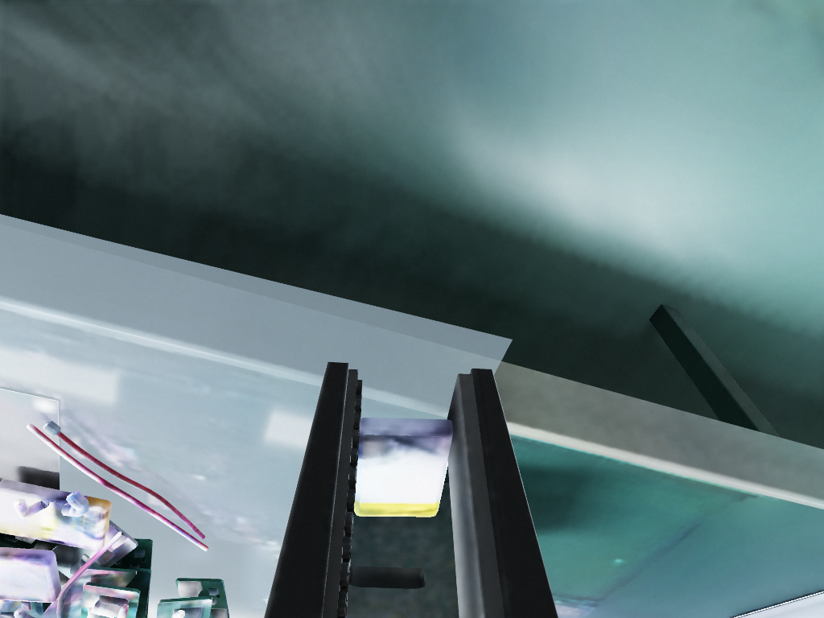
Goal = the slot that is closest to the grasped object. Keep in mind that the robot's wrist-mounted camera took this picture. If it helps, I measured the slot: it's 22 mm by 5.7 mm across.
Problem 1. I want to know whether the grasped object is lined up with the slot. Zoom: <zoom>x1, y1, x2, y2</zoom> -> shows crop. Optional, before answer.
<zoom>250, 350, 510, 610</zoom>
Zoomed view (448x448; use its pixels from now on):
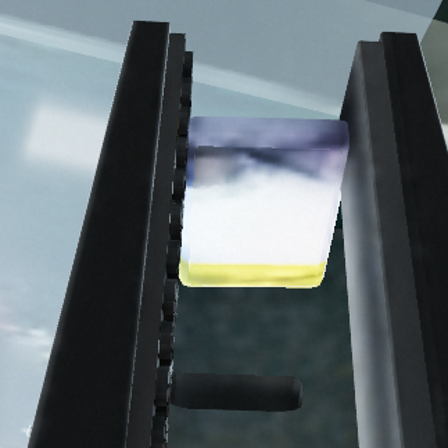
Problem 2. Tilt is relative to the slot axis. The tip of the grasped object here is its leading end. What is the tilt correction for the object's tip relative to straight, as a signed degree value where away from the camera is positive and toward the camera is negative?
-2°
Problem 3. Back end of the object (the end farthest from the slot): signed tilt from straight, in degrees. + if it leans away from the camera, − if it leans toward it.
-2°
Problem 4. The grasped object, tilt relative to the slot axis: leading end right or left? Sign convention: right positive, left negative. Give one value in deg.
0
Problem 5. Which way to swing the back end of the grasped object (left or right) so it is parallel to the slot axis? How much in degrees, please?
0°
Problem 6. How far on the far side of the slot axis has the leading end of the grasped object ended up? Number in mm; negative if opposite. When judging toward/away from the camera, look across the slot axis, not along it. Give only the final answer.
3.4
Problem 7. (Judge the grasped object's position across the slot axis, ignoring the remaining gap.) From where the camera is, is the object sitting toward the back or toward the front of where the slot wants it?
back
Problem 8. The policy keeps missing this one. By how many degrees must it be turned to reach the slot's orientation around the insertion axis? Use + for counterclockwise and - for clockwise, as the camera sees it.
-2°
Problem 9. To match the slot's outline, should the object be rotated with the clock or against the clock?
with
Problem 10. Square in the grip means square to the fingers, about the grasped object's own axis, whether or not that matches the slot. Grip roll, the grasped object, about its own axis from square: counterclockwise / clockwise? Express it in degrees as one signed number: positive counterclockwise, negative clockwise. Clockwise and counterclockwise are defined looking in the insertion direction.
1
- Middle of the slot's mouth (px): x=235, y=392
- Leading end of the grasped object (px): x=250, y=276
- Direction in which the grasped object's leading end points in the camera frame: [-0.09, 0.81, 0.58]
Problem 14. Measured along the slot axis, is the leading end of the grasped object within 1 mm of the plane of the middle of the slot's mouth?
No
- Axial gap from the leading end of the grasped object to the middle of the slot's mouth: 26.1 mm
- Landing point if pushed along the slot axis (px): x=237, y=371
